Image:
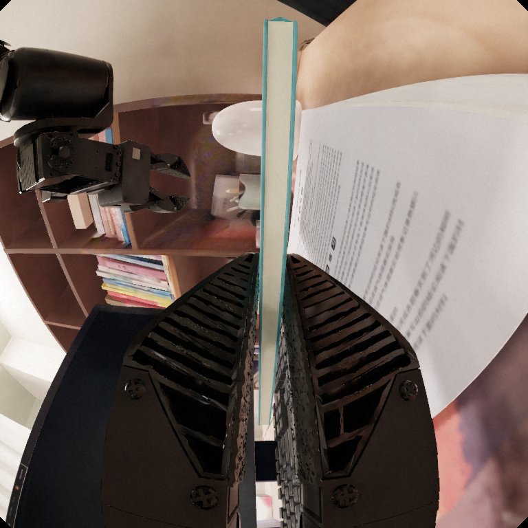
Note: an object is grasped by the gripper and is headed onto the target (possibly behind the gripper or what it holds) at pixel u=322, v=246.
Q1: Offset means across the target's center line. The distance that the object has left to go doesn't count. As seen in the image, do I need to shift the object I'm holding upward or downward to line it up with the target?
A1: downward

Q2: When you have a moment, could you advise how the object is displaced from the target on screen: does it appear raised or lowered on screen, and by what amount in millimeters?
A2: Raised, 28 mm

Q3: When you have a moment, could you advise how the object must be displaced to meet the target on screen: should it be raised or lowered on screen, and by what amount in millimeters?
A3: Lowered, 28 mm

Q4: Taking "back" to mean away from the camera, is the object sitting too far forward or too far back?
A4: too far forward

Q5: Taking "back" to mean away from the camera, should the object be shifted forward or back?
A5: back

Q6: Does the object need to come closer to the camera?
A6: No.

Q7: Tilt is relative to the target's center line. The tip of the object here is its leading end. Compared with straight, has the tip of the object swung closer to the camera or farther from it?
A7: closer
